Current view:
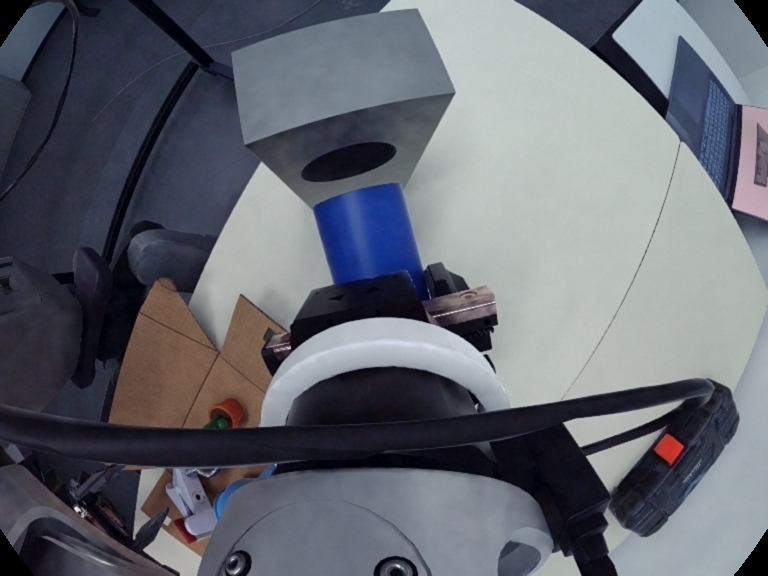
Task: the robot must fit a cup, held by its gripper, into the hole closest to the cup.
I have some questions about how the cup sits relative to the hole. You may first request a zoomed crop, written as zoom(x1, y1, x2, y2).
zoom(250, 110, 440, 300)
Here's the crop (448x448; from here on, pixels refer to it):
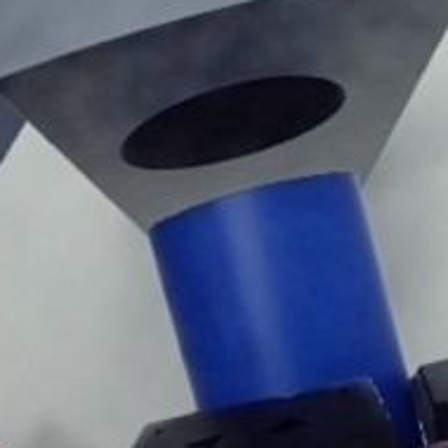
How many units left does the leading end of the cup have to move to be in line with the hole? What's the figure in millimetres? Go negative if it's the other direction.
-0.8
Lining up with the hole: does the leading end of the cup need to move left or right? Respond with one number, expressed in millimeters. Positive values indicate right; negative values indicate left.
0.8
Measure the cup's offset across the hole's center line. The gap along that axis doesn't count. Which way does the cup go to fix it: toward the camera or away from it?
Toward the camera, 4.6 mm.
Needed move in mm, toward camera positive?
4.6 mm
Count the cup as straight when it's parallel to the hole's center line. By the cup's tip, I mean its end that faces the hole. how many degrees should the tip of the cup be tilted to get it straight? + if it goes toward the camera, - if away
-5°
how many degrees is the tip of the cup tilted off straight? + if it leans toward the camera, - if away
+5°
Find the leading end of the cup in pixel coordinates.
(251, 203)
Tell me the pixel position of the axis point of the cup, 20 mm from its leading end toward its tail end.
(274, 286)
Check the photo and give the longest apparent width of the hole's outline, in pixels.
232
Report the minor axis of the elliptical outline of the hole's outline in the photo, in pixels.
73
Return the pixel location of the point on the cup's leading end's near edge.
(247, 189)
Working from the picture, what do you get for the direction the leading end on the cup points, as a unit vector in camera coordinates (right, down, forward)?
[-0.25, -0.95, -0.18]
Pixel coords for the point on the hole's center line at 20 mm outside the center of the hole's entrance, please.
(256, 207)
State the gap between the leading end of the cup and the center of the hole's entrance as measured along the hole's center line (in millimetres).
17.9
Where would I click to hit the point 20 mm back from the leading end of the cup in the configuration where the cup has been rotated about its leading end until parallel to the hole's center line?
(274, 285)
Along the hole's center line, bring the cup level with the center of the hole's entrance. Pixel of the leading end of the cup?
(232, 133)
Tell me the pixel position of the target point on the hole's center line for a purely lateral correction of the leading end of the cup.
(253, 198)
